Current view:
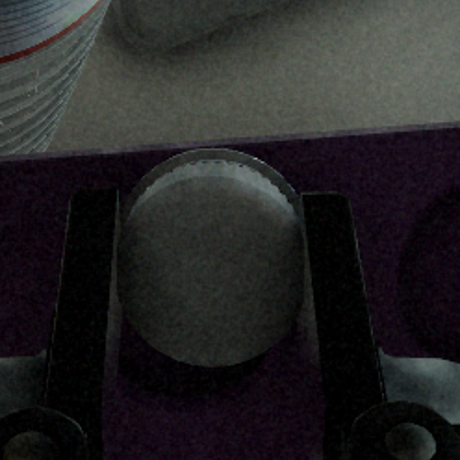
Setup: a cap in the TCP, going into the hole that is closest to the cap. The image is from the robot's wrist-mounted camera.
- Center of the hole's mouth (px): (181, 305)
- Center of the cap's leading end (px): (213, 242)
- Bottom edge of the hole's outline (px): (181, 413)
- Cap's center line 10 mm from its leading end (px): (212, 261)
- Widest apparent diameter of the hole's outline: 216 px
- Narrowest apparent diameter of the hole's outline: 213 px
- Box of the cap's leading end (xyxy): [117, 147, 310, 336]
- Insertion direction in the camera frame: [0.04, 0.02, 1.00]
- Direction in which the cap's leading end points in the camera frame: [0.04, -0.10, 0.99]
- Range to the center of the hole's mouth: 19.6 cm
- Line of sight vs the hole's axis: 11 deg

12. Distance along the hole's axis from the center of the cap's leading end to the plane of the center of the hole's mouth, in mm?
Unclear when looking along the axis: about 8 to 29 mm. A look from the side would help.
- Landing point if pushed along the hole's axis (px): (215, 229)
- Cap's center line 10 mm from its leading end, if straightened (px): (212, 252)

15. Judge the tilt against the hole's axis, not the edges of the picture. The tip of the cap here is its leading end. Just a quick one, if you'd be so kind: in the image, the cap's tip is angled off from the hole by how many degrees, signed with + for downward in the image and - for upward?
-6°

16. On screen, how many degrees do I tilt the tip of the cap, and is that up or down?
6°, down

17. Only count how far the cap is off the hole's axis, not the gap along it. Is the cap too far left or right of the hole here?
right

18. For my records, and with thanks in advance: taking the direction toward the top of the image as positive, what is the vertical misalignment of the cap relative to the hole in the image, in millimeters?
+11.7 mm

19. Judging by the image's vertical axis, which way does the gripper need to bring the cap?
Down
